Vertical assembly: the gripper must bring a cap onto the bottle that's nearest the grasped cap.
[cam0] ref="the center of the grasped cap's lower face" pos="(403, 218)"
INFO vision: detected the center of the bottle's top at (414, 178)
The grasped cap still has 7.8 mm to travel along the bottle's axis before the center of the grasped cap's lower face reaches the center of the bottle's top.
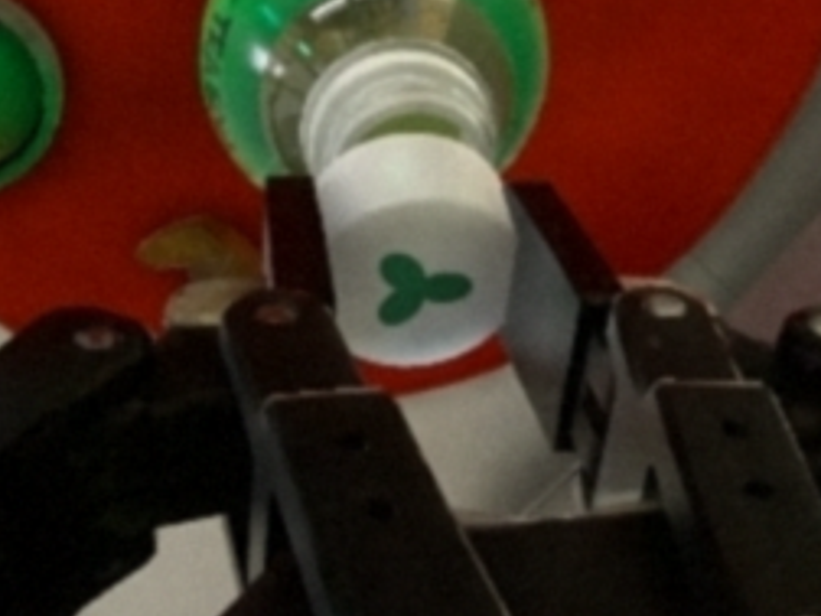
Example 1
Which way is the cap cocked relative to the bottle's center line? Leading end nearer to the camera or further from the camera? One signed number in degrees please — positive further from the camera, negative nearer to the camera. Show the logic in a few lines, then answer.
Leading end at (403, 218)
10 mm back along its center line: (412, 260)
If it were straight, that would be at (411, 248)
The difference has a component of 11.6 px further from the camera
At about 6.32 px/mm, that's 11.6 / 6.32 = 1.8 mm
Its rear end leans asin(1.8 / 10) = 10° that way, so its leading end points nearer to the camera
So: -10

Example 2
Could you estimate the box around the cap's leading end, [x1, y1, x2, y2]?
[299, 129, 504, 297]

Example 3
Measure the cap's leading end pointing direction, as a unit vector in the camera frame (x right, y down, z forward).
[-0.01, -0.53, 0.85]

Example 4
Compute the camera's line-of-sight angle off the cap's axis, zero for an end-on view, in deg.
37°

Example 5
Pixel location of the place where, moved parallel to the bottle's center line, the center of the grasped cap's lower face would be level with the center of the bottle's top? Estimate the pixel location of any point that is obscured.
(396, 195)
